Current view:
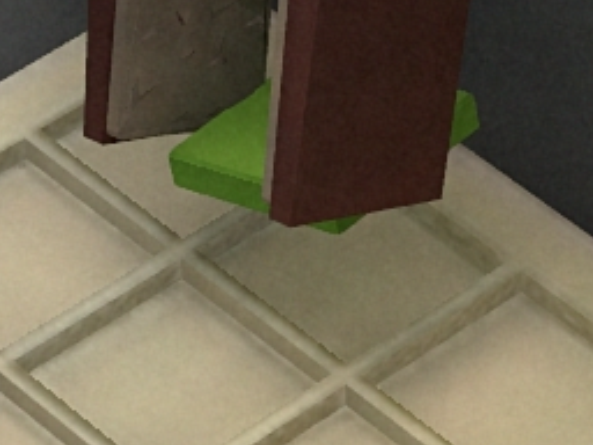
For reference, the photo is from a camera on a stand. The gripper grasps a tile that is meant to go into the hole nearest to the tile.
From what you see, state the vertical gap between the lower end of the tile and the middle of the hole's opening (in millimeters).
19.3 mm
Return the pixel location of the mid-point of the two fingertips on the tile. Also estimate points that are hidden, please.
(261, 159)
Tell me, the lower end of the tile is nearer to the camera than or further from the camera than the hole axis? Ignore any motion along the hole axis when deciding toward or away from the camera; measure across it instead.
nearer
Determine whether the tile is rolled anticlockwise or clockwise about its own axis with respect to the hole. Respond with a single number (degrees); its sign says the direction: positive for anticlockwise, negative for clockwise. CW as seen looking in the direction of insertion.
8.6
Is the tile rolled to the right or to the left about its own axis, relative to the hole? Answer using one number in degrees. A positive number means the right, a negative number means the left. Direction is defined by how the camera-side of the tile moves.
8.6
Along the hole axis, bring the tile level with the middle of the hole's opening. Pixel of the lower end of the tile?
(327, 272)
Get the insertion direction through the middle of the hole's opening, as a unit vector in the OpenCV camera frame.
[-0.01, 0.72, 0.69]
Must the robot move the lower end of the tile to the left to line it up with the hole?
no
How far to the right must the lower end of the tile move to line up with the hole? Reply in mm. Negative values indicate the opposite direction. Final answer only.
3.0
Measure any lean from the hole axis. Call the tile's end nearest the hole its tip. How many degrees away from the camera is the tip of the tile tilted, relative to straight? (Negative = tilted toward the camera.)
-12.3°
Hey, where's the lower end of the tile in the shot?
(326, 155)
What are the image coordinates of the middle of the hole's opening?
(351, 254)
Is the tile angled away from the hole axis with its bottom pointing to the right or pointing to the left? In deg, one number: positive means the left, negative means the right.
-10.0
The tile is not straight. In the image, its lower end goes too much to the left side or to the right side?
right
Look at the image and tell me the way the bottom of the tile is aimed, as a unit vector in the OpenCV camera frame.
[0.17, 0.84, 0.52]
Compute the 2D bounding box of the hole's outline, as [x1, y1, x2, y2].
[195, 147, 509, 367]
